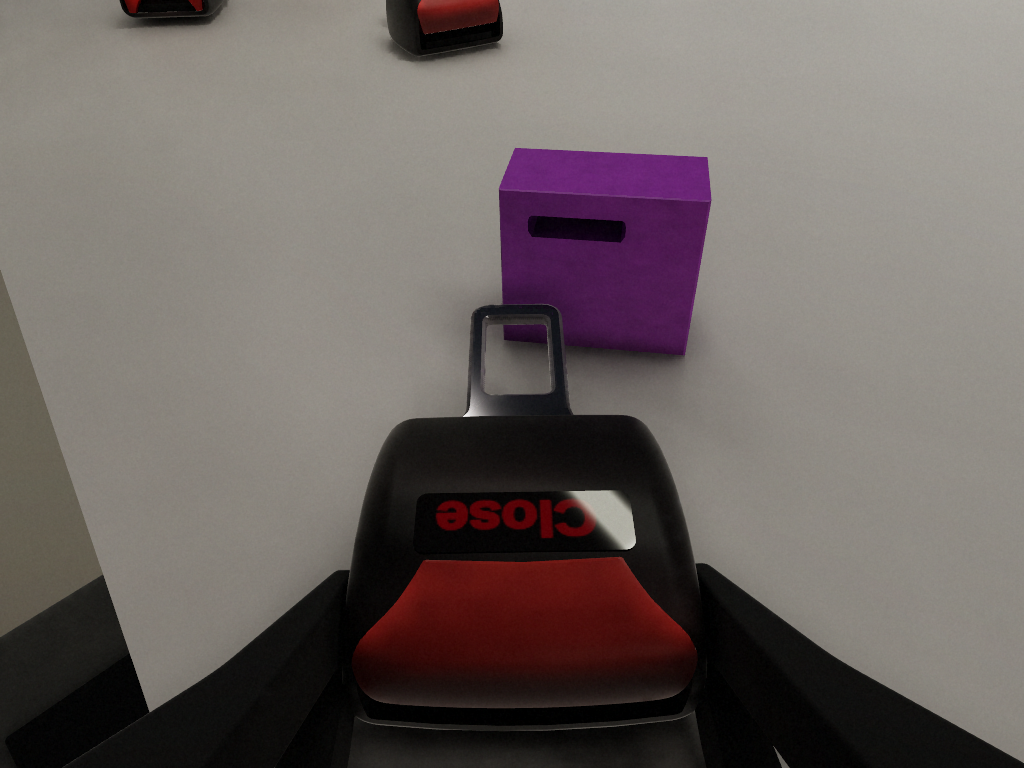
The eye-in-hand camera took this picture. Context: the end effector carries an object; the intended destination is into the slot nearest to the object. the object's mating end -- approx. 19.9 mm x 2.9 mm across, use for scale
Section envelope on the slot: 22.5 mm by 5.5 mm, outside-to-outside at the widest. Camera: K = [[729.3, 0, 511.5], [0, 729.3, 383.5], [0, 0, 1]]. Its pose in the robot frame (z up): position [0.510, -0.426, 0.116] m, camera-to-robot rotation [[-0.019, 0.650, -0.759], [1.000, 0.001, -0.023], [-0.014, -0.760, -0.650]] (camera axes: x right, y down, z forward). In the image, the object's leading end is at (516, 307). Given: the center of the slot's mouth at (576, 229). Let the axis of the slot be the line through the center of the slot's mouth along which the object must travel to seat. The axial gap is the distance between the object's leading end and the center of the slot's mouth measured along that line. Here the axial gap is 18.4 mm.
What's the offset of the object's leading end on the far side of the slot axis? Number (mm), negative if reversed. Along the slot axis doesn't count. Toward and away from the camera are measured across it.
12.3

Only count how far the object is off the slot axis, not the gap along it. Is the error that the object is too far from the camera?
Yes
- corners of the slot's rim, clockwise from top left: (527, 215), (626, 221), (624, 242), (527, 236)
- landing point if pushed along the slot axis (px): (528, 264)

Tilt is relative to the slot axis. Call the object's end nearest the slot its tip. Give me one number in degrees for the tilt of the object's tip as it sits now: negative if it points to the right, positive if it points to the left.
+10°

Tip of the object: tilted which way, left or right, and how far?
10° to the left

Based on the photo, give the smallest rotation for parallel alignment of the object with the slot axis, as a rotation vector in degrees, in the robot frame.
[-1, -4, -10]

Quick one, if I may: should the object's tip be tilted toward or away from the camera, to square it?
Away

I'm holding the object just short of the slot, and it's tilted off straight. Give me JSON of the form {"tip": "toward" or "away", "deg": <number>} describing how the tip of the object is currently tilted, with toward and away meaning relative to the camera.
{"tip": "toward", "deg": 2}

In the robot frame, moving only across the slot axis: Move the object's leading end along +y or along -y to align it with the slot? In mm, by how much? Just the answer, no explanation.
+y, 11.0 mm

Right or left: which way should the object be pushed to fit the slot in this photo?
It should be pushed to the right.

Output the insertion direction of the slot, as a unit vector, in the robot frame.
[-0.99, 0.14, 0.00]

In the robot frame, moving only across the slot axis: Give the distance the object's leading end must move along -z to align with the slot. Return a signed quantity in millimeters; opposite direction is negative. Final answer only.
-10.4
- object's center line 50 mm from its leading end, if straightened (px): (469, 473)

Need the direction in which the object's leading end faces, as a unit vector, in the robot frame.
[-1.00, -0.03, 0.07]
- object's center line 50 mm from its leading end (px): (520, 488)
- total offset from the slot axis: 15.2 mm
